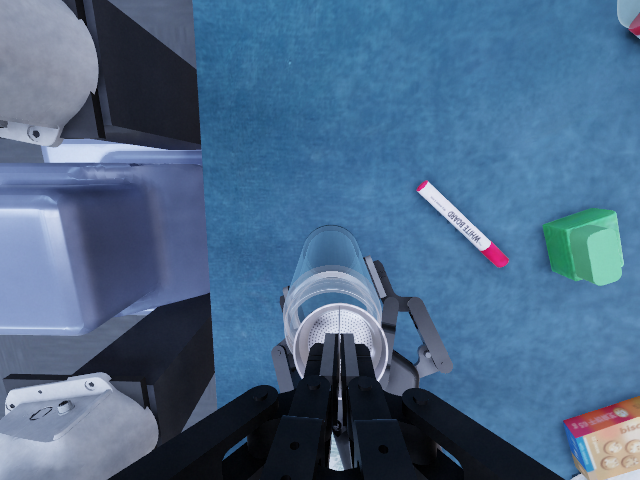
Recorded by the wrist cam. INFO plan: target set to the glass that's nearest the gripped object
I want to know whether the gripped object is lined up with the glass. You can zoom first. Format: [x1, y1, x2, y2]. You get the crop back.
[260, 250, 420, 410]
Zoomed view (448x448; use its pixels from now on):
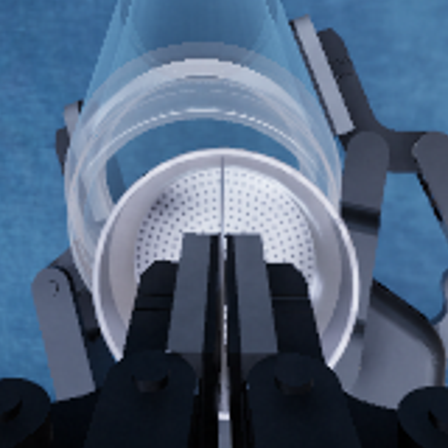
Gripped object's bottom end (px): (223, 259)
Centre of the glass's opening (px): (203, 232)
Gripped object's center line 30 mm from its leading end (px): (225, 313)
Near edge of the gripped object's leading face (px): (219, 157)
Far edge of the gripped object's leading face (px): (228, 362)
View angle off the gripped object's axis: 17°
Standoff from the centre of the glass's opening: 13.8 mm
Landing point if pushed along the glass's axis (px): (221, 223)
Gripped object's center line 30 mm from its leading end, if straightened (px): (230, 360)
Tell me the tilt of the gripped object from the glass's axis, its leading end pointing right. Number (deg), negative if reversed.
1
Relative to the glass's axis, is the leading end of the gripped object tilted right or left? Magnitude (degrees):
Right, 1°
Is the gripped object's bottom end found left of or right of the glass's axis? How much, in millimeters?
Right, 4.2 mm
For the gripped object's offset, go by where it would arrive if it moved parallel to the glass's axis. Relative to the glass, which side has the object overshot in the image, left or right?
Right
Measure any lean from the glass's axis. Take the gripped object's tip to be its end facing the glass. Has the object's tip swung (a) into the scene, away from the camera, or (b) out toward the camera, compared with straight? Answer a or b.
a
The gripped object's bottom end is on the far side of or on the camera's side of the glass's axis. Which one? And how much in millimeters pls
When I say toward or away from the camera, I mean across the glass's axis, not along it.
Camera's side, 2.1 mm
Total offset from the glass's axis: 4.7 mm
